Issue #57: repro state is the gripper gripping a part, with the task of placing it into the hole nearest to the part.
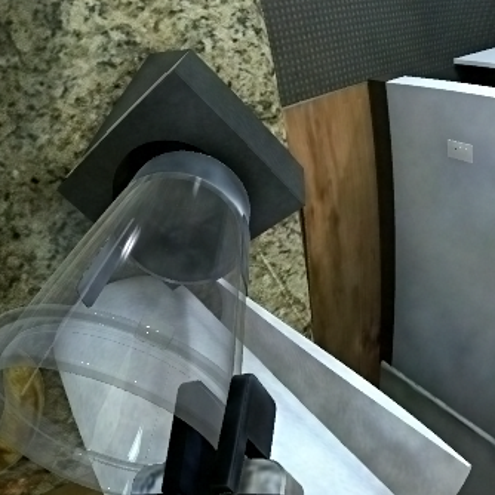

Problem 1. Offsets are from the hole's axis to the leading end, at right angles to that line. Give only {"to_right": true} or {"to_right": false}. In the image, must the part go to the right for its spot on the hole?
{"to_right": false}
